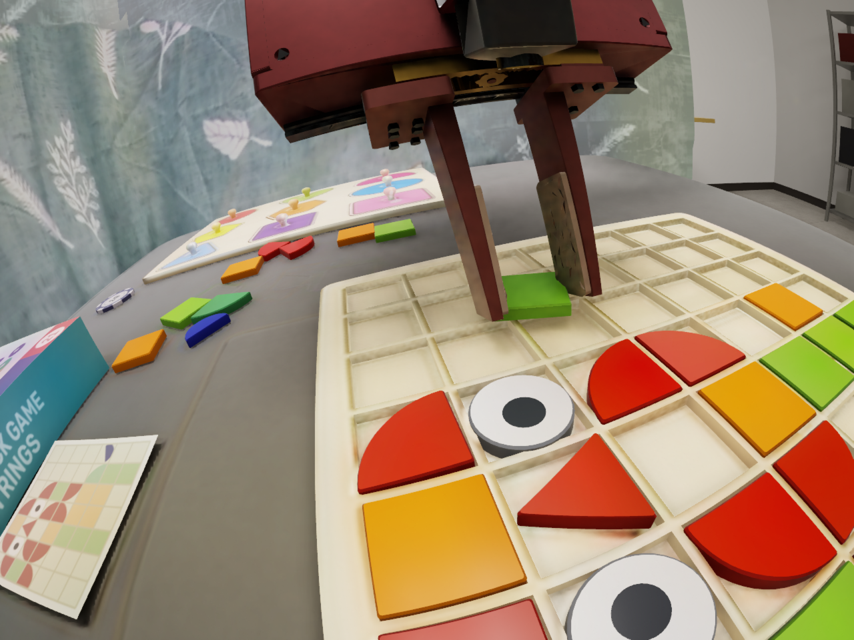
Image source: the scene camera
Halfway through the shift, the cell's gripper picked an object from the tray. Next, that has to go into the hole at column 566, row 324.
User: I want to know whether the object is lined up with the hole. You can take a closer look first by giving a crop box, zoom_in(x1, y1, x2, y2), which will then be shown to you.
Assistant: zoom_in(400, 190, 640, 430)
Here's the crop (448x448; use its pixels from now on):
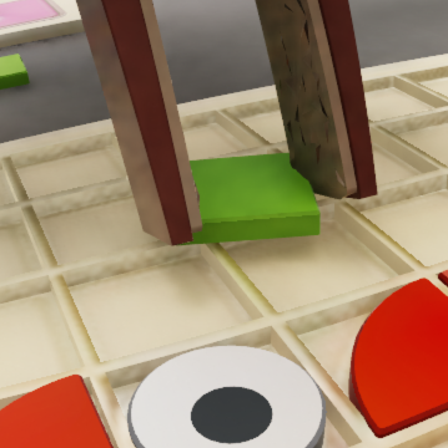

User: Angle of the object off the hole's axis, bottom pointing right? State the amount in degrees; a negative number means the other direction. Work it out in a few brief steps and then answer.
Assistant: Bottom at (242, 205)
10 mm back along its center line: (239, 157)
If it were straight, that would be at (240, 157)
The difference has a component of 1.3 px left
At about 5.44 px/mm, that's 1.3 / 5.44 = 0.2 mm
Its upper end leans asin(0.2 / 10) = 1° that way, so its bottom points right
Final answer: +1

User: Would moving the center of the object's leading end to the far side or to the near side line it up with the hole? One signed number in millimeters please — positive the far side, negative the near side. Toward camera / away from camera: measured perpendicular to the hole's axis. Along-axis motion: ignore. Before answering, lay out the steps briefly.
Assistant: Bottom at (242, 205), hole at (310, 251)
Gap along the axis ≈ 1.7 mm
Pushed straight in, it lands at (242, 213)
Its miss has a component of 38.5 px to the far side
Scale that way ≈ 2.79 px/mm
Offset = 38.5 / 2.79 = 13.8 mm
Final answer: -13.8

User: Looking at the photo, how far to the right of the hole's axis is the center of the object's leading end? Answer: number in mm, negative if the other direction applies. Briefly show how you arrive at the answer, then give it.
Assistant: Bottom at (242, 205), hole at (310, 251)
Gap along the axis ≈ 1.7 mm
Pushed straight in, it lands at (242, 213)
Its miss has a component of 66.9 px left
Scale that way ≈ 5.47 px/mm
Offset = 66.9 / 5.47 = 12.2 mm
Final answer: -12.2

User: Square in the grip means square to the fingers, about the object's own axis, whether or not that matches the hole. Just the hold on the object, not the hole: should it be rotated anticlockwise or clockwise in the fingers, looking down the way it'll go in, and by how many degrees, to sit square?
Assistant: Anticlockwise, 19°

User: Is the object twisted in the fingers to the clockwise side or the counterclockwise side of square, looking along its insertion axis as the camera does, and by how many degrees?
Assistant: the clockwise side, 19 degrees

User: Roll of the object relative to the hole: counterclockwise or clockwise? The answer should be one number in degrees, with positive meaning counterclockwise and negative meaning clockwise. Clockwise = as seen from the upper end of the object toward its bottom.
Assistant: -21

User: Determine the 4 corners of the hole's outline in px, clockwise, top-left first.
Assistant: (211, 234), (335, 202), (416, 270), (277, 313)

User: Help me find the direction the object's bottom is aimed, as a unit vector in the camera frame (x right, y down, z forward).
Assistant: [0.18, 0.86, 0.48]

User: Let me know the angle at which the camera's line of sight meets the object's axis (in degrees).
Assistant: 62°

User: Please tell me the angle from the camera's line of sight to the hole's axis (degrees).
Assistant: 58°
